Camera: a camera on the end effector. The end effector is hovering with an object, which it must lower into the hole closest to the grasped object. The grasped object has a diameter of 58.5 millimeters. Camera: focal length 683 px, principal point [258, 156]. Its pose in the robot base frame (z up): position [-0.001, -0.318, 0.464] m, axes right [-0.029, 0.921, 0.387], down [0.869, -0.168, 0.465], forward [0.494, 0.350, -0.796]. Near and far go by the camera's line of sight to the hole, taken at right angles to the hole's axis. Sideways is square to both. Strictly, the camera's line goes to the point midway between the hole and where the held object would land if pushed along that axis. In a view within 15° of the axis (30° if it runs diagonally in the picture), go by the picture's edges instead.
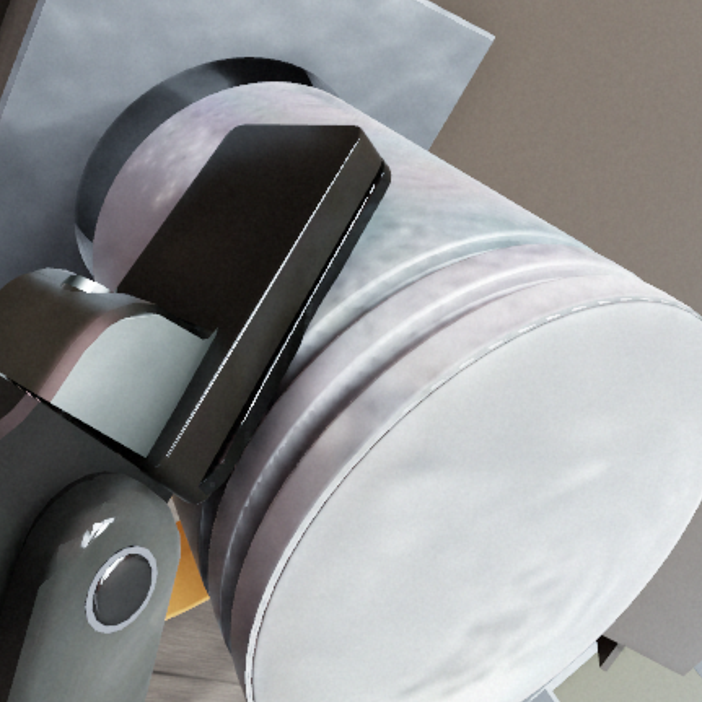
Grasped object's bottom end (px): [254, 236]
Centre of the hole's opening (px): [228, 200]
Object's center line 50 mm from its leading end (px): [415, 428]
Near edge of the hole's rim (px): [151, 87]
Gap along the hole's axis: 13.4 mm
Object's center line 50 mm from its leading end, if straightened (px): [407, 461]
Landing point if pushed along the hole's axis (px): [228, 198]

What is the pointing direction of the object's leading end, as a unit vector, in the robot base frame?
[0.11, -0.01, -0.99]

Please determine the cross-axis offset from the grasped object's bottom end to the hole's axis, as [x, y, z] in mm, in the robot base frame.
[0.3, 0.0, 0.0]

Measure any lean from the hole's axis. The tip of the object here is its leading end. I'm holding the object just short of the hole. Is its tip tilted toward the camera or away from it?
Away from the camera.

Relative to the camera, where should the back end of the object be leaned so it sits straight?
Away from the camera

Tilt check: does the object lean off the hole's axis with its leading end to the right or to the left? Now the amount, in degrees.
Left, 3.4°

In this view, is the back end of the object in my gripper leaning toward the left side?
No
